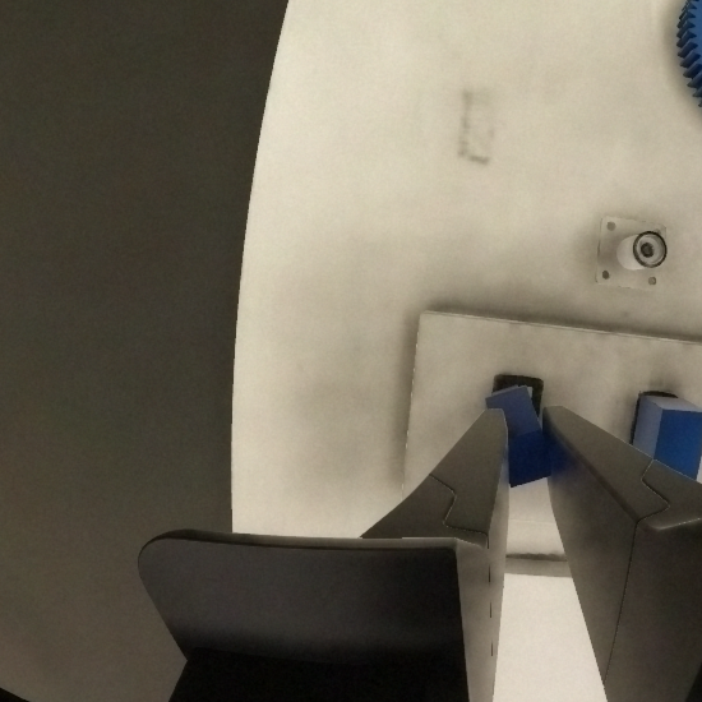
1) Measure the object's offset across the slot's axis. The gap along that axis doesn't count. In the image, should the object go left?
Yes
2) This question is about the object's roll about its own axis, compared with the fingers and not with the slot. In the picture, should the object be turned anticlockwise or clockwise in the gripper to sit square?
clockwise
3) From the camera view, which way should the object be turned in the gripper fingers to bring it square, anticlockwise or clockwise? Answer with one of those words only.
clockwise
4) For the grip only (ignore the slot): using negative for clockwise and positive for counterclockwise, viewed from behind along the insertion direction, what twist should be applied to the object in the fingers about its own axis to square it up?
-14.2°
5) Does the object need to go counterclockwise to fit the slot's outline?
No
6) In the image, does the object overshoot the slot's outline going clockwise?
No.
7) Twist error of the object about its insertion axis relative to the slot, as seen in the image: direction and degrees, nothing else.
counterclockwise 23.9°
